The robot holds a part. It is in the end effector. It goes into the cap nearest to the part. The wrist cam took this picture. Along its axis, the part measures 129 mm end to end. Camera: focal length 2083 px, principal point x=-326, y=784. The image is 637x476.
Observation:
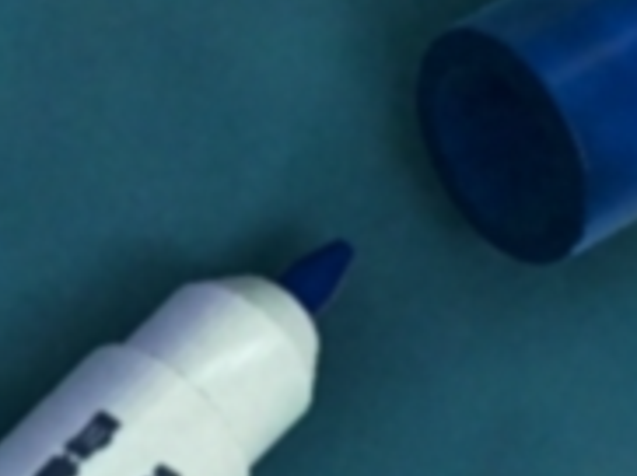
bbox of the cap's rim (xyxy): [436, 63, 558, 235]
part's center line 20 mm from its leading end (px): x=169, y=422
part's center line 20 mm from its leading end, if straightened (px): x=120, y=376
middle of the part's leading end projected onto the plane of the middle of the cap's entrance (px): x=469, y=176
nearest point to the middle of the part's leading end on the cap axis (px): x=366, y=224
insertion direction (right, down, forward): [0.87, -0.50, 0.05]
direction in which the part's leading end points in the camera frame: [0.71, -0.69, 0.15]
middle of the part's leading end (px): x=344, y=248
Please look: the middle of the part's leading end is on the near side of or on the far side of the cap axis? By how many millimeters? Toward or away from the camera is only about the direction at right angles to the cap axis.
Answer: far side, 4.9 mm
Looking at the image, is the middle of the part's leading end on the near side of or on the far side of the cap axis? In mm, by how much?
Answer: far side, 4.9 mm
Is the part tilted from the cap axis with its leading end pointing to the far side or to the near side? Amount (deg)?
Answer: far side, 7°
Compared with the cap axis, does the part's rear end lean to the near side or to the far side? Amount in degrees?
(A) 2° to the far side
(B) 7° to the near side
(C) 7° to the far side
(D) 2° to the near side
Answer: B
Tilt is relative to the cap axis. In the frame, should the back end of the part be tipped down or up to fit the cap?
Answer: up
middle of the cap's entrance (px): x=495, y=151
